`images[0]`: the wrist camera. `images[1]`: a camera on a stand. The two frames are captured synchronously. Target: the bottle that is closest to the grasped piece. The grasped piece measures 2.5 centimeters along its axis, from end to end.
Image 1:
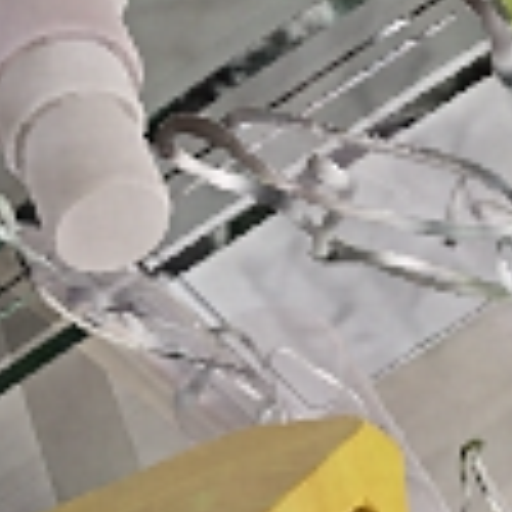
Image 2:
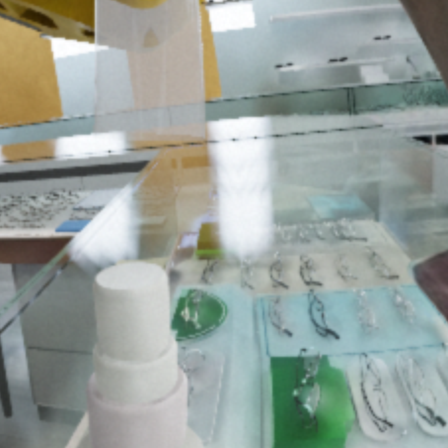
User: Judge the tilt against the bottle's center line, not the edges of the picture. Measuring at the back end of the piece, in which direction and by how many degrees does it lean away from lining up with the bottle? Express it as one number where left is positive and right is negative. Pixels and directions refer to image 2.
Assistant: -8°
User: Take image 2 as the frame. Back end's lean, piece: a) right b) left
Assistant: a
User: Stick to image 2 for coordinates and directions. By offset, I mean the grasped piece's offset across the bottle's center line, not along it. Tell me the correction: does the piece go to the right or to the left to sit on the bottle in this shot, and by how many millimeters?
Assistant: To the left, 5.2 millimeters
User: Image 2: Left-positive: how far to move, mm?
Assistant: 5.2 mm
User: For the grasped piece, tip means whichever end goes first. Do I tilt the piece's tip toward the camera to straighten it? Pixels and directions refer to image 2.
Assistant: No.
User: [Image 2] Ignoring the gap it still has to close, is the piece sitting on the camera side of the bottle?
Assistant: Yes
